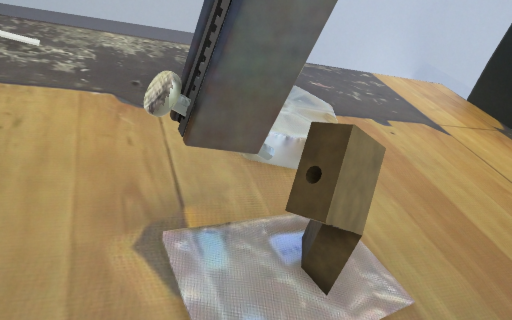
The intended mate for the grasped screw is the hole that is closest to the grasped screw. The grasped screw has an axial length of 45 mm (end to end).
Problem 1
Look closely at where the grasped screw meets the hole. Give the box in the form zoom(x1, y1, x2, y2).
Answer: zoom(240, 120, 340, 220)
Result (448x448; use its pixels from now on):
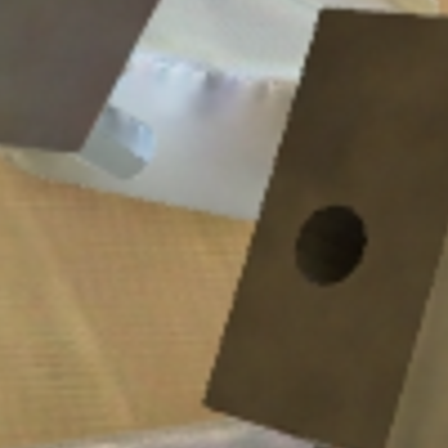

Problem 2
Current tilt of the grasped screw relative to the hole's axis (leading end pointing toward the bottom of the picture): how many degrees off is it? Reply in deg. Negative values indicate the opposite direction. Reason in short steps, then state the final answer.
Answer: Leading end at (133, 152)
10 mm back along its center line: (43, 101)
If it were straight, that would be at (44, 109)
The difference has a component of 6.1 px toward the top of the picture
At about 14.26 px/mm, that's 6.1 / 14.26 = 0.4 mm
Its tail end leans asin(0.4 / 10) = 2° that way, so its leading end points toward the bottom of the picture
Answer: 2
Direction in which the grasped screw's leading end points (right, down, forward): [0.66, 0.35, 0.67]
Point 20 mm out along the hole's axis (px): (187, 175)
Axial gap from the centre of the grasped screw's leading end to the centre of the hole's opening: 26.4 mm
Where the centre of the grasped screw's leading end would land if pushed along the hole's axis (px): (329, 247)
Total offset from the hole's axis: 0.2 mm
